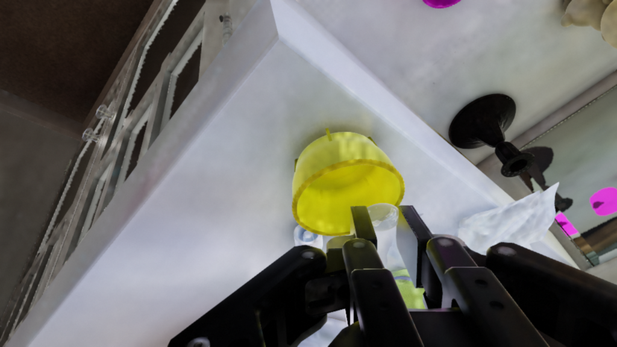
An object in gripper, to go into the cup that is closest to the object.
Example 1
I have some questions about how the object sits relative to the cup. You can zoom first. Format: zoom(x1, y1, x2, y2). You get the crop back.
zoom(250, 20, 560, 330)
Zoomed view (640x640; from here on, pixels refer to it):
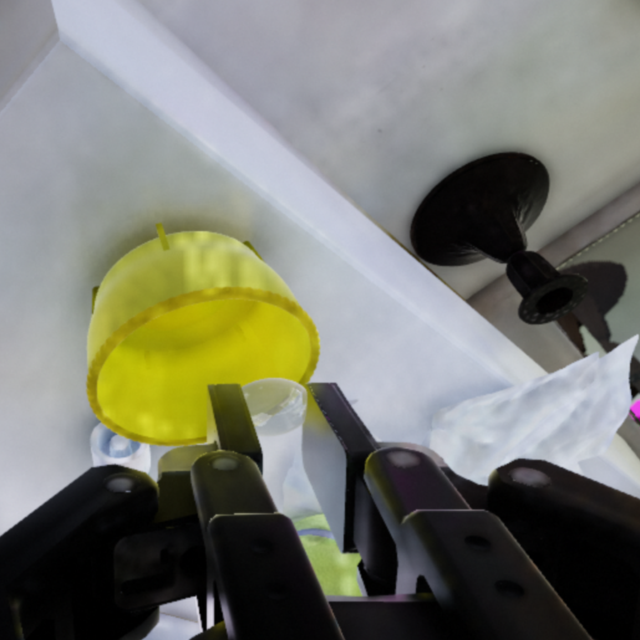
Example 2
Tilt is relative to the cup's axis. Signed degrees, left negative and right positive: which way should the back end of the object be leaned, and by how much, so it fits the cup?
+9.9°
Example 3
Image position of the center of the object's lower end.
(268, 397)
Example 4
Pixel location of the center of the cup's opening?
(205, 378)
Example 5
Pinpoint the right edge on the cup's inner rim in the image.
(311, 343)
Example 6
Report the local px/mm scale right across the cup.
4.0
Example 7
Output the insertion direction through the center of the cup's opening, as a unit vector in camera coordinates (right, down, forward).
[-0.16, -0.71, 0.69]
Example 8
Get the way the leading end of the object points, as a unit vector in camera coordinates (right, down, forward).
[0.00, -0.76, 0.65]
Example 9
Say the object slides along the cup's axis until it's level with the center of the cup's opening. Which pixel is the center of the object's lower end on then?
(255, 362)
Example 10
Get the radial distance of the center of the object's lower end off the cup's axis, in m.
0.0128
